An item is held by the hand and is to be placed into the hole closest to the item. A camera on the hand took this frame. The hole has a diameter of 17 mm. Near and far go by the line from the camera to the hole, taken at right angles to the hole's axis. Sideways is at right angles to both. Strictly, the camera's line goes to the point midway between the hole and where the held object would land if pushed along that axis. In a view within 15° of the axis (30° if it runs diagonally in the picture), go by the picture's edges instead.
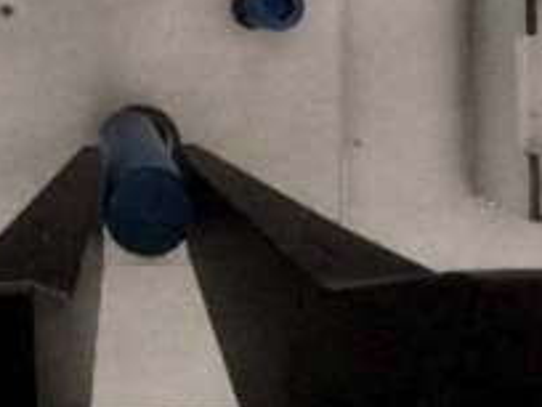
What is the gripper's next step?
Move the item 3 mm to the right and 3 mm away from the viewer. Then push it straight in.

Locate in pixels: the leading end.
(127, 138)

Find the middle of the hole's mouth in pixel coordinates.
(141, 145)

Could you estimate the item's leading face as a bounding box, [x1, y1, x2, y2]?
[97, 109, 156, 167]

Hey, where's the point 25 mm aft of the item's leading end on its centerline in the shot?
(136, 167)

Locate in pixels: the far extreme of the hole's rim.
(152, 174)

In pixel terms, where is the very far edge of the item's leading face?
(137, 166)

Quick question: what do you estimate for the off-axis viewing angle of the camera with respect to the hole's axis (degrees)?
15.8

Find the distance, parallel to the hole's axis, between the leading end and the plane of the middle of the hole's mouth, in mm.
Hard to tell from this far: roughly 0 to 12 mm. A closer look would settle it.

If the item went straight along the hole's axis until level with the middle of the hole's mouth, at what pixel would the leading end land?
(126, 137)

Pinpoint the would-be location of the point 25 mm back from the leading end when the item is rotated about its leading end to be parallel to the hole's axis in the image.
(136, 166)

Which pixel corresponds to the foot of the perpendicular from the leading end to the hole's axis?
(142, 146)
